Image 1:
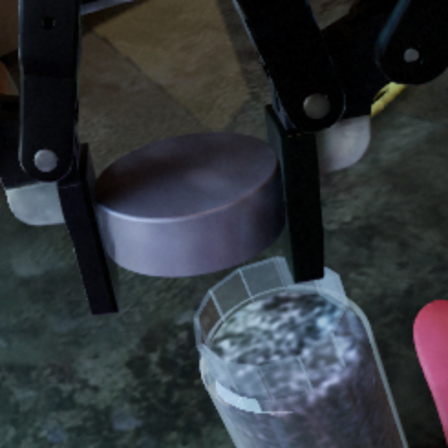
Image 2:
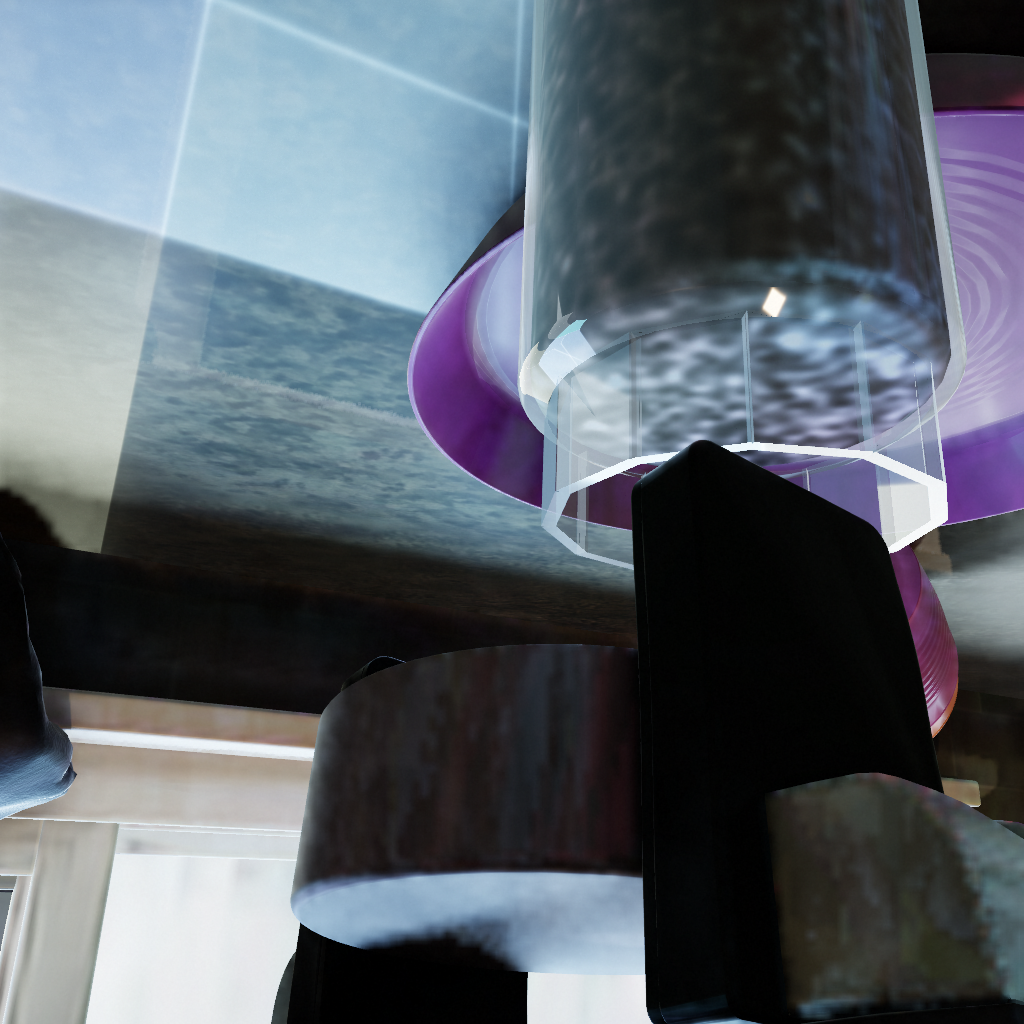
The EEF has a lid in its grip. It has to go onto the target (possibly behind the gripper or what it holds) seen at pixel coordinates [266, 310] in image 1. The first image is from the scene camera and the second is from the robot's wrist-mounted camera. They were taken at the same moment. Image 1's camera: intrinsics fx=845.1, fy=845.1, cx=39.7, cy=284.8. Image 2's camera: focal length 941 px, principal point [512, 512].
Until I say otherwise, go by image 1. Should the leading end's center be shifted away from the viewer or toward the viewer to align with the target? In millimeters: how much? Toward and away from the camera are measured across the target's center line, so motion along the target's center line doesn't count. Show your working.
Image 1: leading end at [193, 227], target at [266, 310]
Image 2: leading end at [565, 749], target at [736, 523]
Let g be the gap along the axis, d the offset away from image 1's camera, and s the offset to the right in image 1
s ≈ -8.1 mm
In image 1 it looks 24.5 mm out along the axis: 0.73 g + 0.69 d + 0.02 s = 24.5
In image 2 it looks 19.2 mm out along the axis: 0.94 g - 0.22 d - 0.25 s = 19.2
Solving: g = 21.3 mm, d = 13.2 mm
Final answer: 13.2 mm toward
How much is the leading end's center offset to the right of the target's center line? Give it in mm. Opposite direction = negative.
-8.1
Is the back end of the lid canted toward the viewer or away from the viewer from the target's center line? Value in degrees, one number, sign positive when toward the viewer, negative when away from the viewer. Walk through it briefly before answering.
Leading end at [193, 227]
10 mm back along its center line: [186, 190]
If it were straight, that would be at [179, 196]
The difference has a component of 2.7 px away from the viewer
At about 2.43 px/mm, that's 2.7 / 2.43 = 1.1 mm
Its back end leans asin(1.1 / 10) = 6° that way, so its leading end points toward the viewer
Final answer: -6
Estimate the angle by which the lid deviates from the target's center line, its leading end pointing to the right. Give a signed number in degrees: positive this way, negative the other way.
-12
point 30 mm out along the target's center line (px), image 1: [228, 217]
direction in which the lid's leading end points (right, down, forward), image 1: [0.24, 0.82, 0.51]
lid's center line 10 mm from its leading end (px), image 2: [564, 869]
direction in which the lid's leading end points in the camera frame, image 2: [0.04, -0.83, 0.55]
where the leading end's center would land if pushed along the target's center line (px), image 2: [570, 520]
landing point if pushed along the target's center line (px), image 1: [221, 289]
